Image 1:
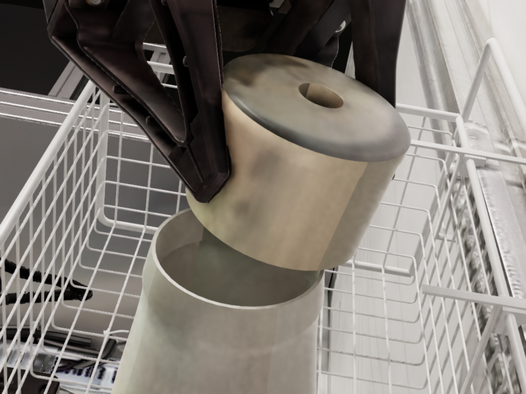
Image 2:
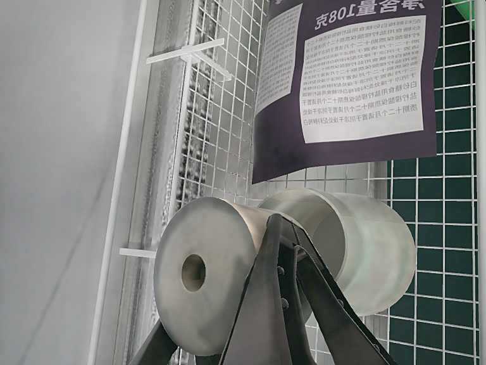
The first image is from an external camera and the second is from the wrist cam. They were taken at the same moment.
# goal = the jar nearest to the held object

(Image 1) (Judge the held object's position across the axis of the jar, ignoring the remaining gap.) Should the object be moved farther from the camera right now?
No
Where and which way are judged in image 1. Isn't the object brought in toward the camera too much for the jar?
No
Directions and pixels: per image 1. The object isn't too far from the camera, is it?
Yes, it is.
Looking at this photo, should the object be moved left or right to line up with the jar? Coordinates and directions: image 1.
It should be moved left.
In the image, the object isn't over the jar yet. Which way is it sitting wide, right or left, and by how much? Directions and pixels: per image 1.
Right, 7.0 mm
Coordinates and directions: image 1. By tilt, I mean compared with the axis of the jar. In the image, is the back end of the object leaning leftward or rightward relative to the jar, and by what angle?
Rightward, 9°
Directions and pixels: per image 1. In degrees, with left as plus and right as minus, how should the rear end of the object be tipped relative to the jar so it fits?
+9°
